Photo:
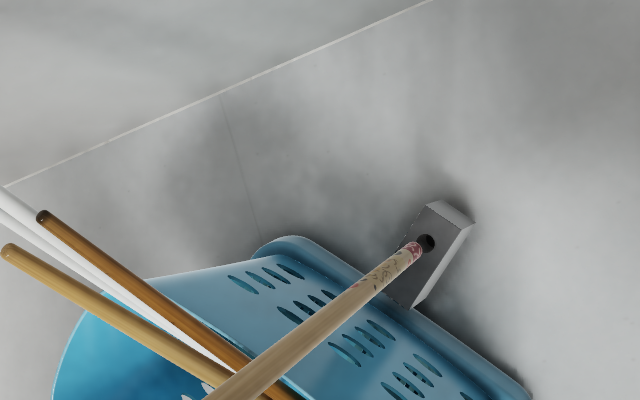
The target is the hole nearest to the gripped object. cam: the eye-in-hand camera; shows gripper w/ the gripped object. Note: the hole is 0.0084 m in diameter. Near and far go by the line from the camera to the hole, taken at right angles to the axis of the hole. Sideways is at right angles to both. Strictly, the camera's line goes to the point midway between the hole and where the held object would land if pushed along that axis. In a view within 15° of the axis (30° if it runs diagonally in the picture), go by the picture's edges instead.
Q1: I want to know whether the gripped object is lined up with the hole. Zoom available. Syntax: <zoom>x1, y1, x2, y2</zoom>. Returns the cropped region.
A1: <zoom>370, 190, 470, 290</zoom>
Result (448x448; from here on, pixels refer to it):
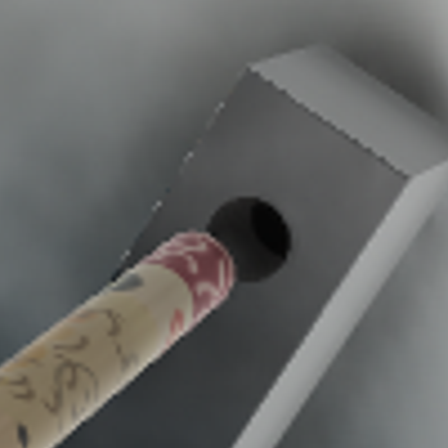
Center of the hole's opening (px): (248, 239)
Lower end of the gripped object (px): (198, 268)
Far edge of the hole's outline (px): (211, 257)
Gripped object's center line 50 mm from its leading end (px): (34, 400)
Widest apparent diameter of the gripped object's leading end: 80 px
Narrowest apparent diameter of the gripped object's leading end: 74 px
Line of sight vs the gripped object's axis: 19°
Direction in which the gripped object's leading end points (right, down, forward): [0.38, -0.14, 0.92]
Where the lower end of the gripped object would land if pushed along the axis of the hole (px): (265, 235)
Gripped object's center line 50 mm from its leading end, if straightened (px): (11, 361)

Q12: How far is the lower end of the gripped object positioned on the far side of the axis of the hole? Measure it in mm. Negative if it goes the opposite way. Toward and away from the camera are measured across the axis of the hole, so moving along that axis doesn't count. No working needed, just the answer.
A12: -1.9

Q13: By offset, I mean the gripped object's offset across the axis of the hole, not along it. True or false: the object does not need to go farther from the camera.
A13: False

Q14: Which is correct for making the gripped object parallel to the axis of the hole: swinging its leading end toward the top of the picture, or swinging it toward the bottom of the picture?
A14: Down

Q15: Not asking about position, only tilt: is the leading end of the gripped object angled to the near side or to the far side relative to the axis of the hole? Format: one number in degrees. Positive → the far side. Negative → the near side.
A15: 0
